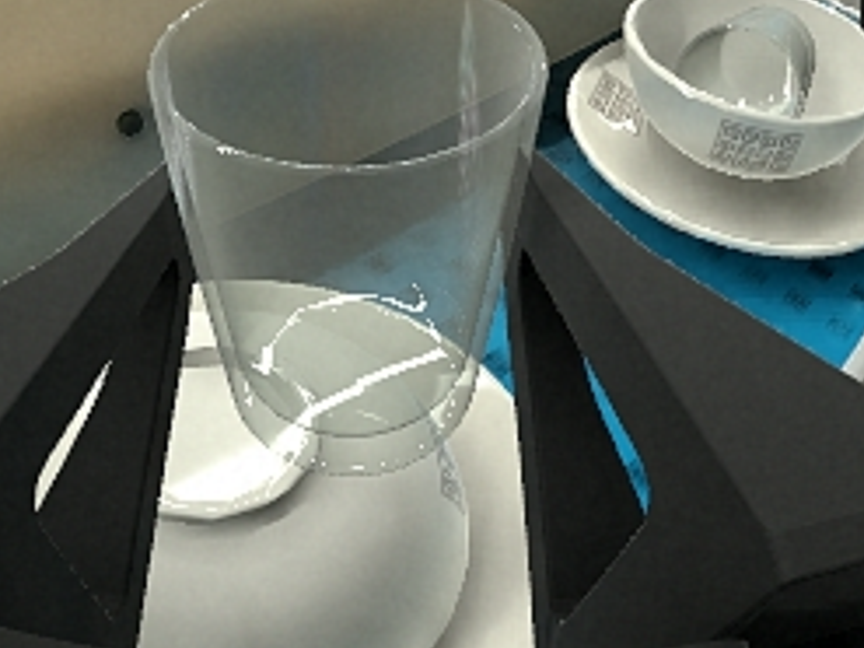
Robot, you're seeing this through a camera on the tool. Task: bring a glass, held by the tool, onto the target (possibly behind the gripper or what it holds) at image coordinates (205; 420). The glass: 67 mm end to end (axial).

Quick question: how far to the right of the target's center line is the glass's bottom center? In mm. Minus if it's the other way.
27.4
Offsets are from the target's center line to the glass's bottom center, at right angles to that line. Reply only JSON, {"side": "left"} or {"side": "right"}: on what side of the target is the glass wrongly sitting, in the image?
{"side": "right"}
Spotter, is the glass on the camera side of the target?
Yes
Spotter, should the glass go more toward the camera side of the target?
No
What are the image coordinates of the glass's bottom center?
(352, 383)
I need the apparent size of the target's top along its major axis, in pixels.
229
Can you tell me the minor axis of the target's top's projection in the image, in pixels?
183
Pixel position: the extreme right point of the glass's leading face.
(465, 366)
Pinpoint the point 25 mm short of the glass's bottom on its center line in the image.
(351, 286)
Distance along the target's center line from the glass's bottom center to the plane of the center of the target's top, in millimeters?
23.5 mm
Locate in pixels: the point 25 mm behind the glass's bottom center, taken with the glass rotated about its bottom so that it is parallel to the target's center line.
(354, 287)
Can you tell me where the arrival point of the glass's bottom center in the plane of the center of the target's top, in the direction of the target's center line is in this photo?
(351, 452)
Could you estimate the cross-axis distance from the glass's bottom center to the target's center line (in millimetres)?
29.5
